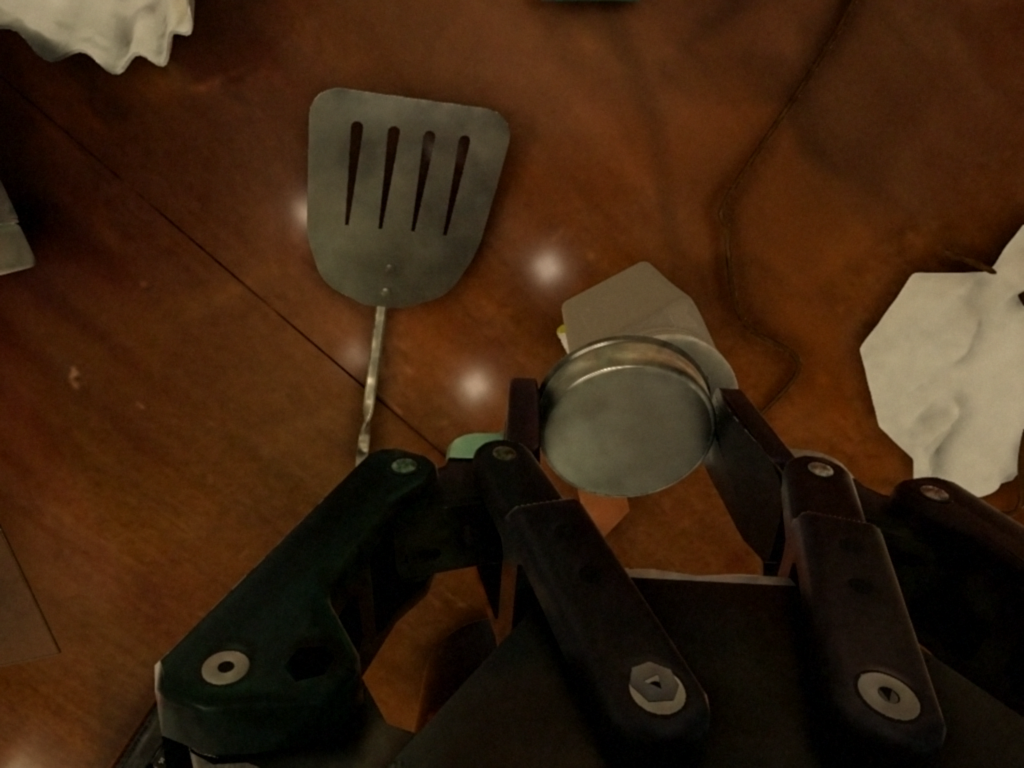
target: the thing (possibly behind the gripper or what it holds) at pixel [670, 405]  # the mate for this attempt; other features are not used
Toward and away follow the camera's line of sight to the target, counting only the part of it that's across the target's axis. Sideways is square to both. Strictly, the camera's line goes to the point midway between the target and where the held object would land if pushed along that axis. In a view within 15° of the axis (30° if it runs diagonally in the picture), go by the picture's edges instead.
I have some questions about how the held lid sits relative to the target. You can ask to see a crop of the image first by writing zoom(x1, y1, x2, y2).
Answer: zoom(510, 150, 950, 590)
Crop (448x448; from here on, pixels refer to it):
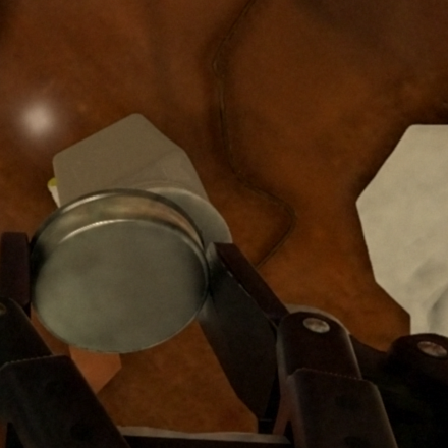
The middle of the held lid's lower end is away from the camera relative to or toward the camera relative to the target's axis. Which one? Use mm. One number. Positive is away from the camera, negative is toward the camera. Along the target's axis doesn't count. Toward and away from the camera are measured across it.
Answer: -12.5
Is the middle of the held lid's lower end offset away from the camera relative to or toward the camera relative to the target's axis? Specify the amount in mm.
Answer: toward, 12.5 mm
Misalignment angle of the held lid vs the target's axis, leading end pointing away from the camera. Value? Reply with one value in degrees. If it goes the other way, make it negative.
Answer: -16
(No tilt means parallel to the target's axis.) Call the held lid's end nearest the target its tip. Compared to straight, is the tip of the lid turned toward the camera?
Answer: Yes
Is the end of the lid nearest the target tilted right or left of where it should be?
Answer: right
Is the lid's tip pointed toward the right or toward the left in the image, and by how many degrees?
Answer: Toward the right, 8°
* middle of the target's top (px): (163, 259)
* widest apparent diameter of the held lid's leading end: 180 px
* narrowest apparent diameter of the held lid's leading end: 139 px
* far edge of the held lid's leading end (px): (148, 320)
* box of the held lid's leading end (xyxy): [25, 187, 204, 327]
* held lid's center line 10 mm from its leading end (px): (118, 288)
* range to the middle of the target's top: 18.8 cm
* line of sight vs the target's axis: 23°
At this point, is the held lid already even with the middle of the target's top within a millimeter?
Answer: no
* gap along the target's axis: 17.2 mm
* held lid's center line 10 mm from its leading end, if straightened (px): (119, 277)
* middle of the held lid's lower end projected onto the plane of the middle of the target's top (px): (105, 241)
